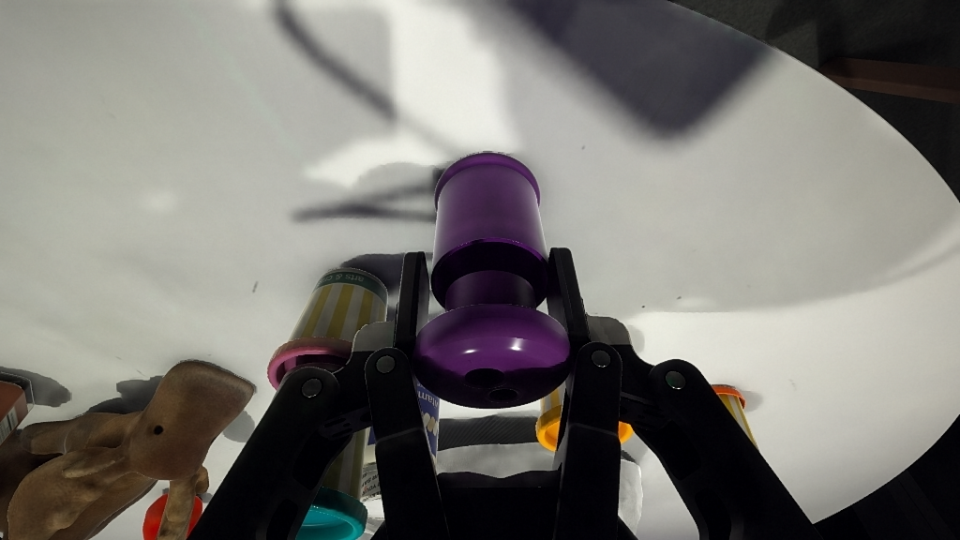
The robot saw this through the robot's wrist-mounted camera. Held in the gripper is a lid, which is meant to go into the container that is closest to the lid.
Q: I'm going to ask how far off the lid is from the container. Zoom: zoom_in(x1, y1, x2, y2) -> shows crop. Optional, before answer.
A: zoom_in(350, 140, 650, 440)
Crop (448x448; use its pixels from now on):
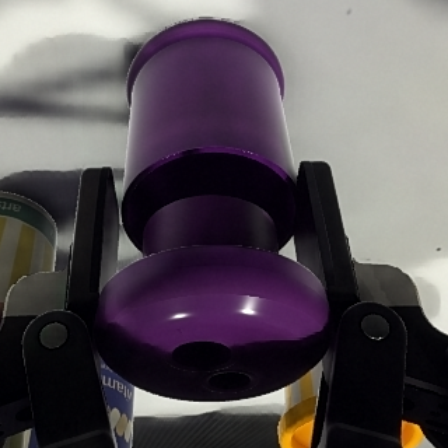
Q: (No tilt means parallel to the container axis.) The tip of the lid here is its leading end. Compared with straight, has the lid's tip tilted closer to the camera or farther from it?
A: Closer to the camera.
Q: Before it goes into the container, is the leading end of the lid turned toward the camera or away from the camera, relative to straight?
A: toward
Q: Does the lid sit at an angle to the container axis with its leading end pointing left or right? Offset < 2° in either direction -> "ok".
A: ok
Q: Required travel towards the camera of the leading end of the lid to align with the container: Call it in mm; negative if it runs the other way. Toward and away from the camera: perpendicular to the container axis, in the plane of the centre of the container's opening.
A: -5
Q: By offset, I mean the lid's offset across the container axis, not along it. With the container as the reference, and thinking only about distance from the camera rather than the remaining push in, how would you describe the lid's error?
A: Closer to the camera than the target
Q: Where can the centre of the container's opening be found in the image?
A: (211, 217)
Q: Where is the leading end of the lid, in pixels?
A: (209, 237)
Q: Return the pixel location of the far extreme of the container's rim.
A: (213, 270)
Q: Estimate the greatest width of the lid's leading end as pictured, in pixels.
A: 133
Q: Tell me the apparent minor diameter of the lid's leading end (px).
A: 78
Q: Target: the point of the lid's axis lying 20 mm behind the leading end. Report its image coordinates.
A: (212, 319)
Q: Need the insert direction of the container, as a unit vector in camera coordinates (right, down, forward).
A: [-0.02, -0.69, 0.72]
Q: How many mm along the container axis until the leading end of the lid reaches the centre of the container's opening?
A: 11 mm
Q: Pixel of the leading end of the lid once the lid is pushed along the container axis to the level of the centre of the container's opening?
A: (208, 202)
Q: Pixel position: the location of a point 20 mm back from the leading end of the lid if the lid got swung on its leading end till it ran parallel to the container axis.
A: (213, 312)
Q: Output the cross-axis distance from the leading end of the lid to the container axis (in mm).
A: 5
